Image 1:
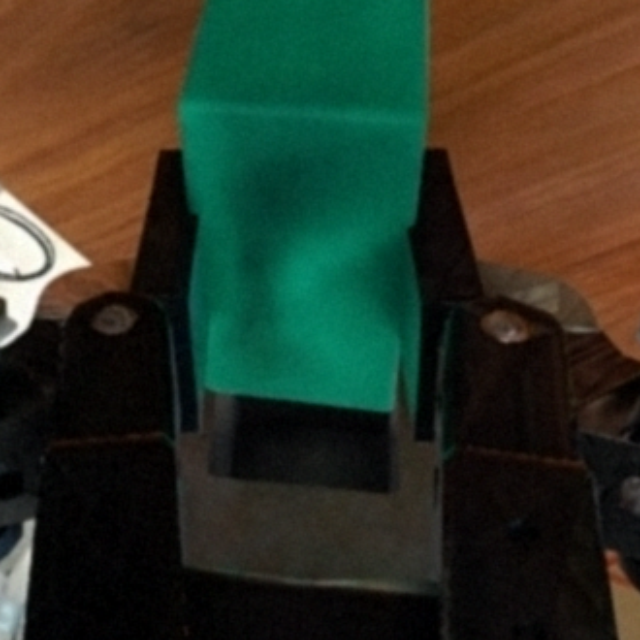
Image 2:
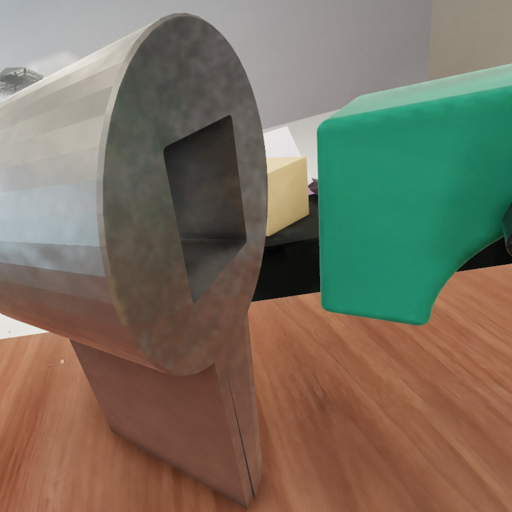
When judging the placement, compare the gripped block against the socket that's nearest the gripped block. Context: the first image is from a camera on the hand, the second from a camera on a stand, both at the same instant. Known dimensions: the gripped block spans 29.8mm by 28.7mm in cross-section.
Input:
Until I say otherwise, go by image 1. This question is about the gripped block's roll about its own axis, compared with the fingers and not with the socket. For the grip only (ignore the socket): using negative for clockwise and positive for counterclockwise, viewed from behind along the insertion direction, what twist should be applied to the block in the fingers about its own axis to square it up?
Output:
5.7°

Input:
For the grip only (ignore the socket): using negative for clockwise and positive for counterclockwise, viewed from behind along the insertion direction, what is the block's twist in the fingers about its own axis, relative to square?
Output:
-5.7°

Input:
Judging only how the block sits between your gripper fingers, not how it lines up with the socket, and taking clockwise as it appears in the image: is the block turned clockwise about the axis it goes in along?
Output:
Yes

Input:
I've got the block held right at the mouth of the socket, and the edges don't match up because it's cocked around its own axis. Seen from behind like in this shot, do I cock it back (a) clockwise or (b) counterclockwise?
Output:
b

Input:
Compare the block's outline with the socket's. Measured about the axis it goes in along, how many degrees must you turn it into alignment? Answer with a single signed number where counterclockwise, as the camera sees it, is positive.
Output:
+2.3 degrees

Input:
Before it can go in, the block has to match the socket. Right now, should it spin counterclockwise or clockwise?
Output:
counterclockwise
